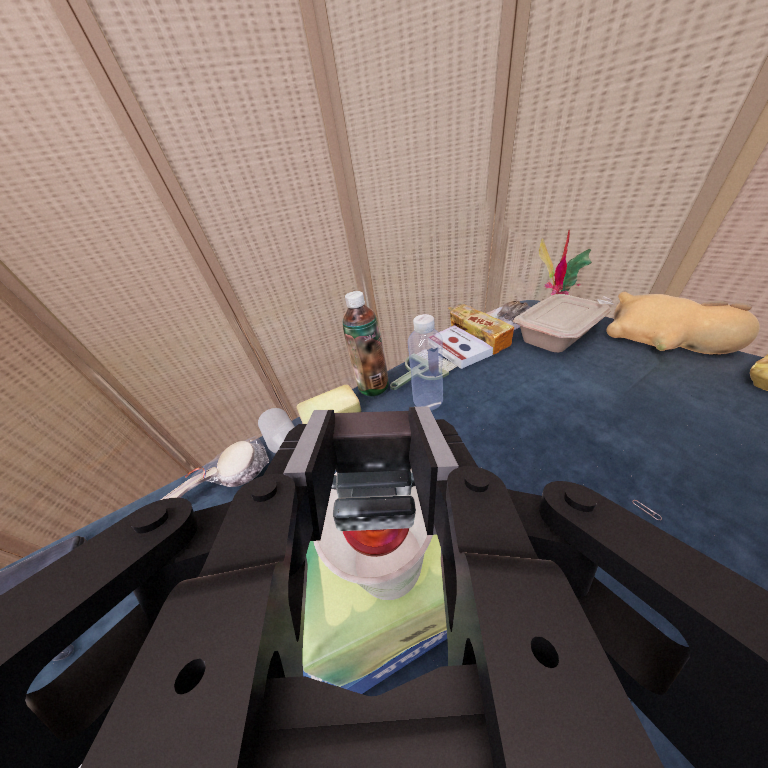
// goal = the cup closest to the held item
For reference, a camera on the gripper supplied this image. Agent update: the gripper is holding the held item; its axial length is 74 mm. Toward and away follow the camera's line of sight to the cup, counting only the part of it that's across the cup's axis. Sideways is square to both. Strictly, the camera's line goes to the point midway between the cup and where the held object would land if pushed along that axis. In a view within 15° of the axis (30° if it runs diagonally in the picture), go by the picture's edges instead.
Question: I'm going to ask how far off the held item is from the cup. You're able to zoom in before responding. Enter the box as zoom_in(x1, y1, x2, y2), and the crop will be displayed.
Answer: zoom_in(190, 398, 560, 768)
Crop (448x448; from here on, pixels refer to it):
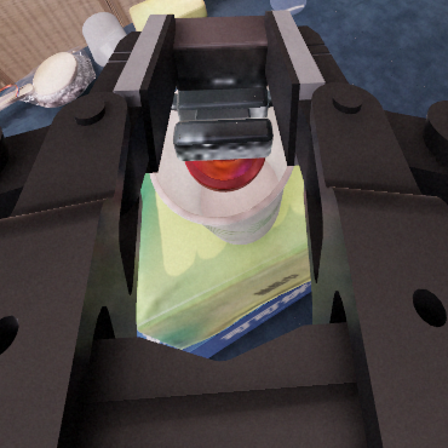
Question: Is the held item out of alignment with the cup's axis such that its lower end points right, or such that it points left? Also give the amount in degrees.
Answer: Left, 7°
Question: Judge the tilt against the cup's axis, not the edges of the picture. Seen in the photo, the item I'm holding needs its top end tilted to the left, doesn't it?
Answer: Yes
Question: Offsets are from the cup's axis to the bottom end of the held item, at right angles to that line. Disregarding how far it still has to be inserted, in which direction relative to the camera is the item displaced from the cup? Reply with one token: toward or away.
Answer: toward
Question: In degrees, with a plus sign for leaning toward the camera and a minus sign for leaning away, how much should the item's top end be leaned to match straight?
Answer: -4°
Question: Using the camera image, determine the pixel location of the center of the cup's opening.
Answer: (221, 133)
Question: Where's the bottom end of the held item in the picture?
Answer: (225, 146)
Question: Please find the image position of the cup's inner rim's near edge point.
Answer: (249, 209)
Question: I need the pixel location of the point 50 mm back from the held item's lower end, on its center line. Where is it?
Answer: (222, 84)
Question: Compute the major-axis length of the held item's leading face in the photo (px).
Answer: 86 px
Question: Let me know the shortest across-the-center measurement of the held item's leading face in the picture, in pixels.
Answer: 81 px
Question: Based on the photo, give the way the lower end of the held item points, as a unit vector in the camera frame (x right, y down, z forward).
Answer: [0.00, 0.76, 0.64]
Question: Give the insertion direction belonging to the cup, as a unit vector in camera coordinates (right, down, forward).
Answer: [0.14, 0.76, 0.63]
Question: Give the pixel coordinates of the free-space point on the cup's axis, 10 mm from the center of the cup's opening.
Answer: (217, 124)
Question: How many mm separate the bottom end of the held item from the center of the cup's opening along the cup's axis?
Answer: 9.4 mm
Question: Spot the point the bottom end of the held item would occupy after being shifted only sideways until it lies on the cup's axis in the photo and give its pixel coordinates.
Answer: (218, 124)
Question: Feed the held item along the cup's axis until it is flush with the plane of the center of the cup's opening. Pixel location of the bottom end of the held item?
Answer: (228, 155)
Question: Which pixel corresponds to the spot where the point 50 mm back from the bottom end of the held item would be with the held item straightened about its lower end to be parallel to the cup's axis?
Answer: (201, 83)
